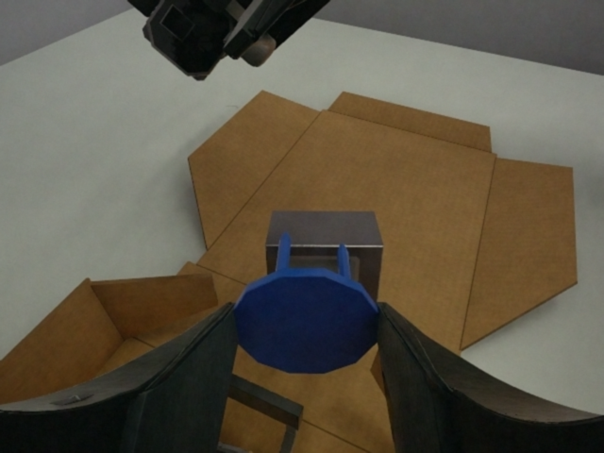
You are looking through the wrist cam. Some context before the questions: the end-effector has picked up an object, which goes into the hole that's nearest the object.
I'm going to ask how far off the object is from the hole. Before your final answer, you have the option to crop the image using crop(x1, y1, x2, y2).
crop(130, 120, 420, 410)
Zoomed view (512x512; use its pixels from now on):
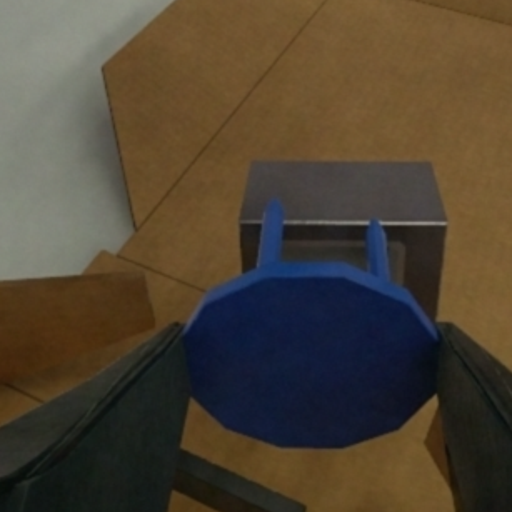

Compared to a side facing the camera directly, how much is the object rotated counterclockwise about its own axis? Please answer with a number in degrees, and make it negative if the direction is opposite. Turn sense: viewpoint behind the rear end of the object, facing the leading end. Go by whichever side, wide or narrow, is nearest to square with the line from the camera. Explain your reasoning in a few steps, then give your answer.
Across its leading end, its midline runs from [259, 238] to [365, 259]
Square to the camera, that would run from [258, 247] to [367, 250]
So it's rolled about 12° clockwise
Answer: -12

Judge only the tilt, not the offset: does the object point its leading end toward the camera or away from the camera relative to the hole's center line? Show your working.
If it were straight, the object would be seen about 34° from end-on
It's seen about 40° from end-on
Its rear end leans 40 - 34 = 6° away from the camera, so its leading end points toward the camera
Answer: Toward

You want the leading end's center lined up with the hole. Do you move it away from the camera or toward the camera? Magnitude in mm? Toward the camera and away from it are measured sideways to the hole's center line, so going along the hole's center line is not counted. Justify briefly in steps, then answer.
Leading end at [312, 249], hole at [333, 297]
Gap along the axis ≈ 7.6 mm
Pushed straight in, it lands at [313, 232]
Its miss has a component of 65.1 px toward the camera
Scale that way ≈ 3.11 px/mm
Offset = 65.1 / 3.11 = 20.9 mm
Answer: Away, 20.9 mm

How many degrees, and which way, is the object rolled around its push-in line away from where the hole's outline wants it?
14° clockwise.
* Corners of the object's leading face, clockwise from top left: [270, 195], [381, 218], [350, 297], [249, 277]
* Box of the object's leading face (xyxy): [249, 195, 381, 297]
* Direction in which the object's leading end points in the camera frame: [0.03, -0.58, 0.81]
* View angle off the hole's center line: 38°
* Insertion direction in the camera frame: [0.03, -0.49, 0.87]
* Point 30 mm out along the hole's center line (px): [333, 378]
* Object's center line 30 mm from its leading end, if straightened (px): [310, 330]
